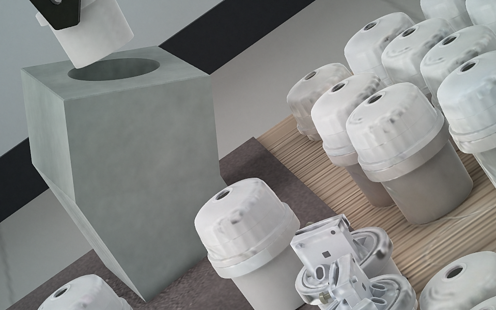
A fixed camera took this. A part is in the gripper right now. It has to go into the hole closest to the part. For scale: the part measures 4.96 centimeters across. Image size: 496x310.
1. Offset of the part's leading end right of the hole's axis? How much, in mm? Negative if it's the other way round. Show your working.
Leading end at (105, 51), hole at (113, 69)
Gap along the axis ≈ 10.9 mm
Pushed straight in, it lands at (107, 69)
Its miss has a component of 6.9 px left
Scale that way ≈ 1.7 px/mm
Offset = 6.9 / 1.7 = 4.1 mm
Answer: -4.1
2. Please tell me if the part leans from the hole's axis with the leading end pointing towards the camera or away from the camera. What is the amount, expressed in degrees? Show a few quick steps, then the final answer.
If it were straight, the part would be seen about 78° from end-on
It's seen about 82° from end-on
Its rear end leans 82 - 78 = 4° away from the camera, so its leading end points towards the camera
Answer: Towards, 4°
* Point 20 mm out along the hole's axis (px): (110, 36)
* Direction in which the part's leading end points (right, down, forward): [0.48, 0.85, 0.22]
